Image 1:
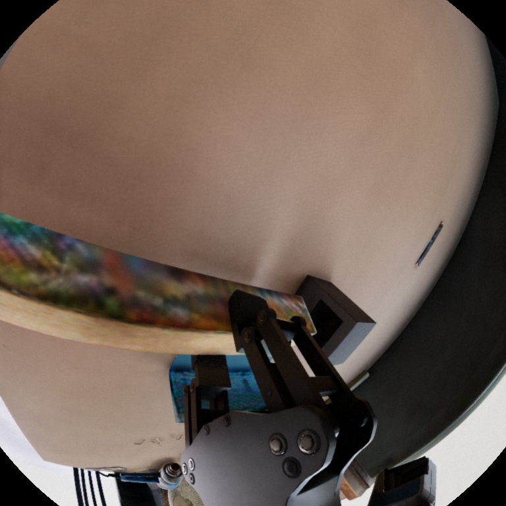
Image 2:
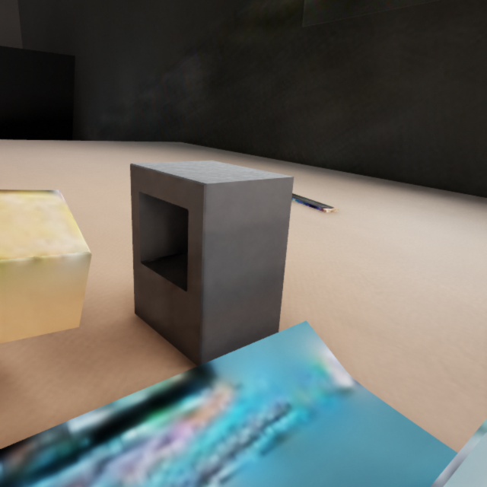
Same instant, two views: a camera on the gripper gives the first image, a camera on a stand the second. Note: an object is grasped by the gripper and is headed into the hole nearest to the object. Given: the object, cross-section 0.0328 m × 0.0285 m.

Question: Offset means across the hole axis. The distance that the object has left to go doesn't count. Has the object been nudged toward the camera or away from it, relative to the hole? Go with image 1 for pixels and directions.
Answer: Away from it
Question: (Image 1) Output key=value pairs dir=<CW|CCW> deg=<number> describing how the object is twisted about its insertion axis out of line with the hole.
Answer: dir=CW deg=21
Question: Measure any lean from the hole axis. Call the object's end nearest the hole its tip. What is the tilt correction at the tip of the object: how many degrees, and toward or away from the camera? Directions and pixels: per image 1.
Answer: 5° toward the camera
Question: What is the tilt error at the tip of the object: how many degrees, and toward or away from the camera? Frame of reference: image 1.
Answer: 5° away from the camera
